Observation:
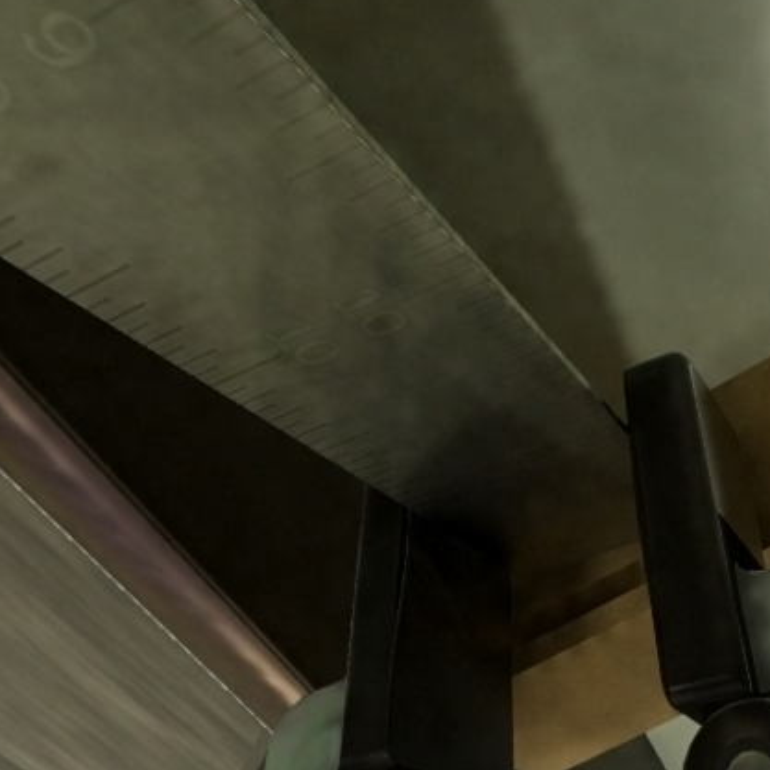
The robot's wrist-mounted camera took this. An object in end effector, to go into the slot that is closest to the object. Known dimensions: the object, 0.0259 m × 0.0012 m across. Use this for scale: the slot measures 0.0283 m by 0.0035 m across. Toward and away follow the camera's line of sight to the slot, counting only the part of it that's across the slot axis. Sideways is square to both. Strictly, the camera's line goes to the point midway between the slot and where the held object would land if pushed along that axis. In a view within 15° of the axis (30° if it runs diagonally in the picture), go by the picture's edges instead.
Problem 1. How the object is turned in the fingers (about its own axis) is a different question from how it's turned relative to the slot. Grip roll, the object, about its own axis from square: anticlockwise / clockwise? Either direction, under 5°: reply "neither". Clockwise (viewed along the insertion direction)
neither

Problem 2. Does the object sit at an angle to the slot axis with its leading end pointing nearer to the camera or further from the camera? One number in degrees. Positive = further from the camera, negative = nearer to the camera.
1

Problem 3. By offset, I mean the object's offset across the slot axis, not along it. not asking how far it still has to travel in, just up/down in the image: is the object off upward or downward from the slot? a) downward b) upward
b

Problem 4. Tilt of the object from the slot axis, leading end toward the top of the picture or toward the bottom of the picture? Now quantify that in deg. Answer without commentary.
0°

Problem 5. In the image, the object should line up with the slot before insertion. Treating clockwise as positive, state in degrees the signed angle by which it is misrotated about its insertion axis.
+11°

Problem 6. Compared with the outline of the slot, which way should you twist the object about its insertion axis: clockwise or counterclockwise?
Twist it counterclockwise.
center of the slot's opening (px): (598, 593)
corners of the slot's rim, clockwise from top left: (502, 630), (690, 532), (700, 555), (508, 653)
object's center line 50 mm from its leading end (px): (350, 336)
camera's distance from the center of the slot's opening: 10.8 cm
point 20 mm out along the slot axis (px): (517, 538)
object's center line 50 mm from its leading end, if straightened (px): (347, 332)
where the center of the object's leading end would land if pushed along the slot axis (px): (614, 550)
